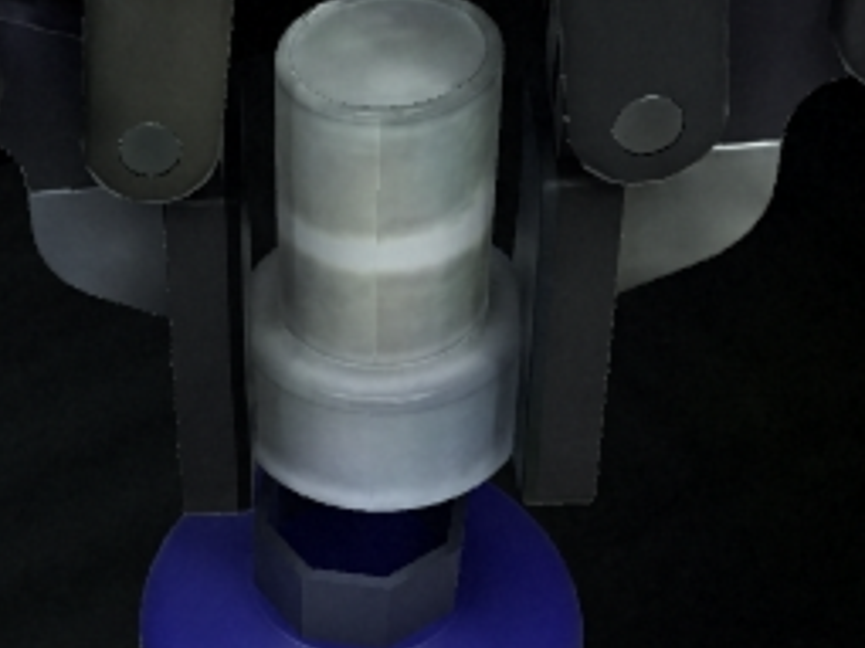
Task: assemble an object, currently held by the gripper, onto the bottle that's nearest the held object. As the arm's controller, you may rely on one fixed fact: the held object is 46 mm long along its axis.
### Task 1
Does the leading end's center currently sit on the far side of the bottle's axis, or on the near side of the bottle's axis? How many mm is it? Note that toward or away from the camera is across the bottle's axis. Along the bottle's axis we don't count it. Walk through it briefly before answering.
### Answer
Leading end at (378, 409), bottle at (361, 502)
Gap along the axis ≈ 12.7 mm
Pushed straight on, it lands at (374, 483)
Its miss has a component of 19.6 px to the far side
Scale that way ≈ 7.23 px/mm
Offset = 19.6 / 7.23 = 2.7 mm
Final answer: far side, 2.7 mm
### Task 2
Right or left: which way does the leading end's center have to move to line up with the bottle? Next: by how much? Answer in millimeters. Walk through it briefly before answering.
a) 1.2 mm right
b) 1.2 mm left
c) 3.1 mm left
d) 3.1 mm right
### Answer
Leading end at (378, 409), bottle at (361, 502)
Gap along the axis ≈ 12.7 mm
Pushed straight on, it lands at (374, 483)
Its miss has a component of 11.8 px right
Scale that way ≈ 9.48 px/mm
Offset = 11.8 / 9.48 = 1.2 mm
Final answer: b
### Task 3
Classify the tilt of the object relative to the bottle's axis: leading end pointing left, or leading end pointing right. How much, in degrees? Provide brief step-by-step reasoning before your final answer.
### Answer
Leading end at (378, 409)
30 mm back along its center line: (384, 184)
If it were straight, that would be at (392, 199)
The difference has a component of 8.8 px left
At about 11.25 px/mm, that's 8.8 / 11.25 = 0.8 mm
Its top leans asin(0.8 / 30) = 2° that way, so its leading end points right
Final answer: right, 2 degrees
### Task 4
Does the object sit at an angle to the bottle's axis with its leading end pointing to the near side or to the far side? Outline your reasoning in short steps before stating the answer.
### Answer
If it were straight, the object would be seen about 40° from end-on
It's seen about 44° from end-on
Its top leans 44 - 40 = 4° to the far side, so its leading end points to the near side
Final answer: near side
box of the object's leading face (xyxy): [238, 313, 526, 513]
